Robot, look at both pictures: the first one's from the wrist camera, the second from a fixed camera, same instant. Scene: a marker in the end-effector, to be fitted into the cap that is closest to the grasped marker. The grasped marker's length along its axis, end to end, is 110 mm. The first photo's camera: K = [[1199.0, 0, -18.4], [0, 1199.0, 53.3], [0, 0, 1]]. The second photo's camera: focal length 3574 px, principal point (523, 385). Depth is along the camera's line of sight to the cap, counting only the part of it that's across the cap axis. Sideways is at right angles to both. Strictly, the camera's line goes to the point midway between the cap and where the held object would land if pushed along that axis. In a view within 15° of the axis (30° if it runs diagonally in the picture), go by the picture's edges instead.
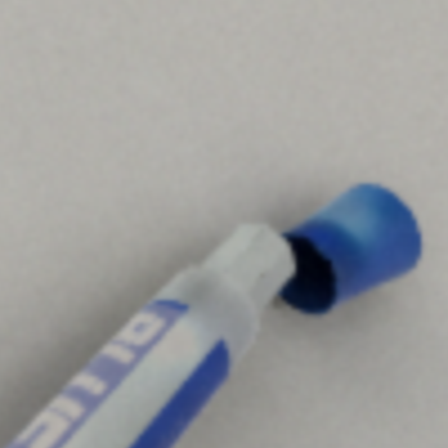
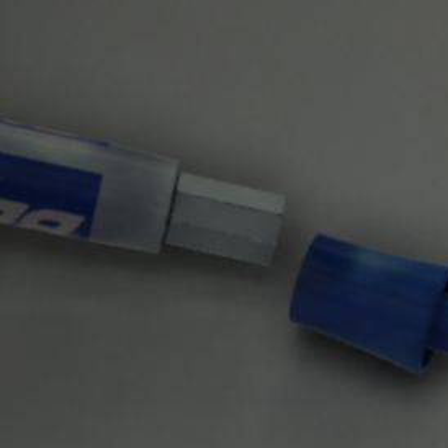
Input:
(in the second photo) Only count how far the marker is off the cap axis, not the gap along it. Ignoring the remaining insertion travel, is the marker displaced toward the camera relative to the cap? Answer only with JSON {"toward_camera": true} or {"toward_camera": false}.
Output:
{"toward_camera": false}

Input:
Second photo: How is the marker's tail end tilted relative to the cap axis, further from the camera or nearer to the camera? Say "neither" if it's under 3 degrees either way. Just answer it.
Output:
Nearer

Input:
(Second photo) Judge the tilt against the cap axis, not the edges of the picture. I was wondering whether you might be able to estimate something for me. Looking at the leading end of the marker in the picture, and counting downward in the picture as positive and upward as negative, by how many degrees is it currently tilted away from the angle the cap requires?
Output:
-6°

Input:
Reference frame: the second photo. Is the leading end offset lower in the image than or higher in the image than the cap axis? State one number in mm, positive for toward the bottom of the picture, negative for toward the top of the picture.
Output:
-6

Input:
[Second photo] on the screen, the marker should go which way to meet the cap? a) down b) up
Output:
a
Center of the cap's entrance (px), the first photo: (301, 274)
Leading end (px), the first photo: (261, 255)
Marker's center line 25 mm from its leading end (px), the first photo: (196, 328)
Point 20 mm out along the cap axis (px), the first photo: (227, 315)
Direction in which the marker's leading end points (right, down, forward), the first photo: [0.59, -0.35, 0.73]
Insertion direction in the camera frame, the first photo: [0.78, -0.25, 0.57]
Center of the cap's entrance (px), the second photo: (305, 277)
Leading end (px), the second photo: (276, 230)
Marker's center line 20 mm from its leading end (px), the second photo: (160, 205)
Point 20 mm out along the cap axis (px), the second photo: (195, 241)
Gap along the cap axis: 8 mm
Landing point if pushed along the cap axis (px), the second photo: (318, 244)
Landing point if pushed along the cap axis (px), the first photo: (288, 240)
